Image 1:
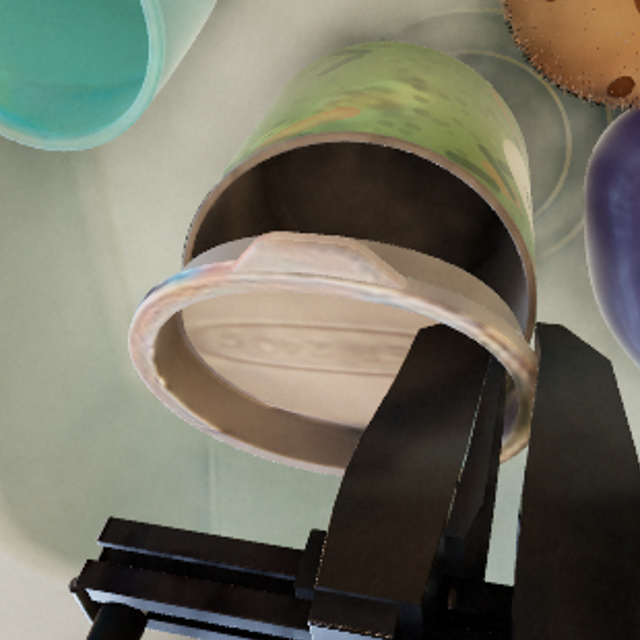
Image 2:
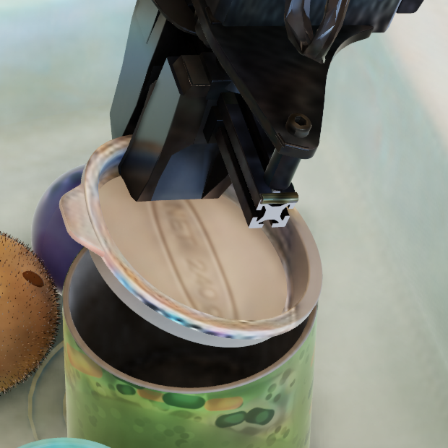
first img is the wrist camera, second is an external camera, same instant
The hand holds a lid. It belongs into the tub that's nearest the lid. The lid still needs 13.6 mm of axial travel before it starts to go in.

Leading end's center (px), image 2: (186, 257)
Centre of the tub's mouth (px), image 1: (356, 302)
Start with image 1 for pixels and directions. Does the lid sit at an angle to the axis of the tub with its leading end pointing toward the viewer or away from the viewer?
Toward
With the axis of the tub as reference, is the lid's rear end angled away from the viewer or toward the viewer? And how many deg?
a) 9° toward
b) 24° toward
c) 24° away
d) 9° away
c
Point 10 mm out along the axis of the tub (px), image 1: (346, 333)
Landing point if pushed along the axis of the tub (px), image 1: (359, 296)
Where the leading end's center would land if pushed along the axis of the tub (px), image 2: (185, 295)
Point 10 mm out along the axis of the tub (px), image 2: (191, 268)
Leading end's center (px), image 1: (346, 340)
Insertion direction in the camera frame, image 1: [0.12, -0.50, 0.86]
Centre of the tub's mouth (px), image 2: (190, 296)
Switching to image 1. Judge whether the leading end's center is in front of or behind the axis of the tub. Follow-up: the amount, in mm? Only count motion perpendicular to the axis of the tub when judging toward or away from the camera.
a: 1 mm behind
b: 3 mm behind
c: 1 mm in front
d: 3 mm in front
c
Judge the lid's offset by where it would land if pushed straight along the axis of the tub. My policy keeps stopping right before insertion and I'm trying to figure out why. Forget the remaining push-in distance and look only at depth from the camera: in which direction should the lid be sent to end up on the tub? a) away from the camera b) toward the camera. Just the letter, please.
a
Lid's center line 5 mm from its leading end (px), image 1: (340, 366)
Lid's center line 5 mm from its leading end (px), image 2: (194, 243)
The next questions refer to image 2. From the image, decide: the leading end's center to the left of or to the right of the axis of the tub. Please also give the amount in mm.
Left, 1 mm
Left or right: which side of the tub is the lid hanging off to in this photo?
left
